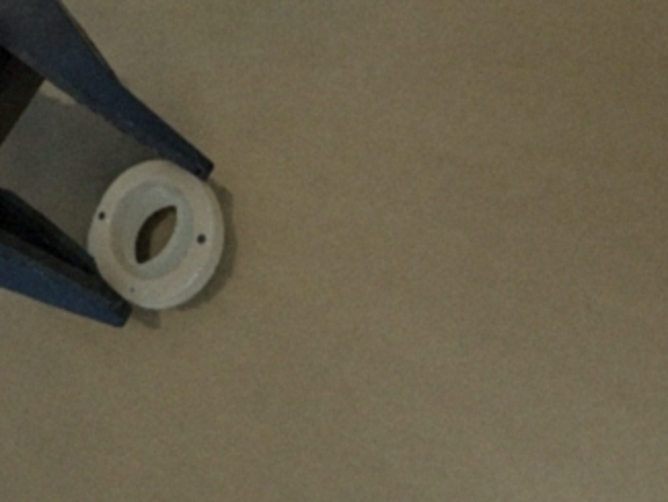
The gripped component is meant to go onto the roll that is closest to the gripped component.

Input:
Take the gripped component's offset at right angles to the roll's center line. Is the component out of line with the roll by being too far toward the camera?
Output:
Yes

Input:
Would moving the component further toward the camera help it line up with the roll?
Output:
No

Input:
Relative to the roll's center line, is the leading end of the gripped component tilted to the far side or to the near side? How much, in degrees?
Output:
9° to the far side

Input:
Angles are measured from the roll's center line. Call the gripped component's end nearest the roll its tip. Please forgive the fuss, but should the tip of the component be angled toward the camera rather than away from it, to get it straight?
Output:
Yes

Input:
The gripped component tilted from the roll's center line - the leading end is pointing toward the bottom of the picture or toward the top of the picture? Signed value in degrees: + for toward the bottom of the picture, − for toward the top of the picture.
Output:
-8

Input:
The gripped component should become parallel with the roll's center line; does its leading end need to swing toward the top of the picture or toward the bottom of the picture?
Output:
Down

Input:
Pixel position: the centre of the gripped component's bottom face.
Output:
[161, 231]

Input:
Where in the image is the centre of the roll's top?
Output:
[140, 222]

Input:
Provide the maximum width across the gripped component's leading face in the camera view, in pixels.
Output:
139

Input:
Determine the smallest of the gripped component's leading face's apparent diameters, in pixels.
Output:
117

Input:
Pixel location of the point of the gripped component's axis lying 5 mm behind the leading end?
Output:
[153, 228]

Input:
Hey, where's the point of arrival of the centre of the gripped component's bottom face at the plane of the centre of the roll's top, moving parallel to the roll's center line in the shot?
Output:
[169, 237]

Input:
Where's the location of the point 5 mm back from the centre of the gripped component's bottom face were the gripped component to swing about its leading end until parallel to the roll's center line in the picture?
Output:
[153, 224]
